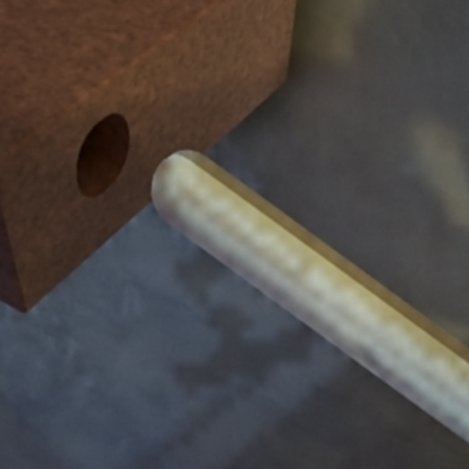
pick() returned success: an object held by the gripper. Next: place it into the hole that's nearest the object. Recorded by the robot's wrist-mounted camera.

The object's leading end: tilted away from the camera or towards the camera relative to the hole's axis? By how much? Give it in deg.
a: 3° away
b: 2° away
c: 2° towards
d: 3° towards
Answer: b

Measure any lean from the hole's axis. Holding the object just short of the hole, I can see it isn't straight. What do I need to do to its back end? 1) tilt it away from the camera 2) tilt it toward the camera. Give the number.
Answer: 1

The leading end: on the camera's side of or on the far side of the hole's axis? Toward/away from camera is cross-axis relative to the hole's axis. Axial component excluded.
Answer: Camera's side

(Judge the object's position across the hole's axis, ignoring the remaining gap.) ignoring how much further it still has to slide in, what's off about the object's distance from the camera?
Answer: it's too close

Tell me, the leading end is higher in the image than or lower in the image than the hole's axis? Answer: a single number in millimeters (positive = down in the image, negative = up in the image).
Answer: -2

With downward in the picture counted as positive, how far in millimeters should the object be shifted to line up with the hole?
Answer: +2 mm

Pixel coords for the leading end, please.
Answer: (163, 173)

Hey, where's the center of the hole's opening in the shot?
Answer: (103, 156)

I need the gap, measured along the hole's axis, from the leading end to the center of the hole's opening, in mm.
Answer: 11 mm

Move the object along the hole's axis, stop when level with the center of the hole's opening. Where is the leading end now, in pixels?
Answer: (90, 132)
